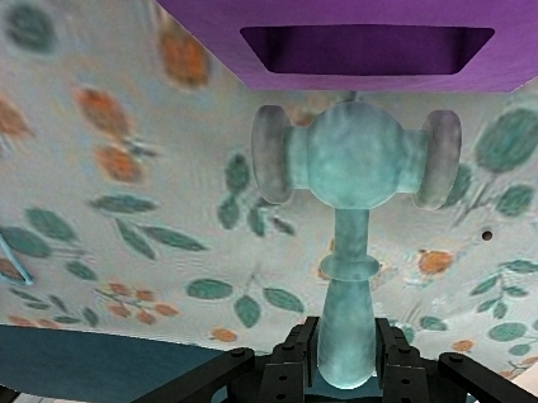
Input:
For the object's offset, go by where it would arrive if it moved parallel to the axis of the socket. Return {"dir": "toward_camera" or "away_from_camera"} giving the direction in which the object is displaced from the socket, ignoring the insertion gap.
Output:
{"dir": "away_from_camera"}

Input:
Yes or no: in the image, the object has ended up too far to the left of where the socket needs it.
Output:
Yes

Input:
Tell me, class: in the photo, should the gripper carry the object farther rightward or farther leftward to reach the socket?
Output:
It should carry it farther rightward.
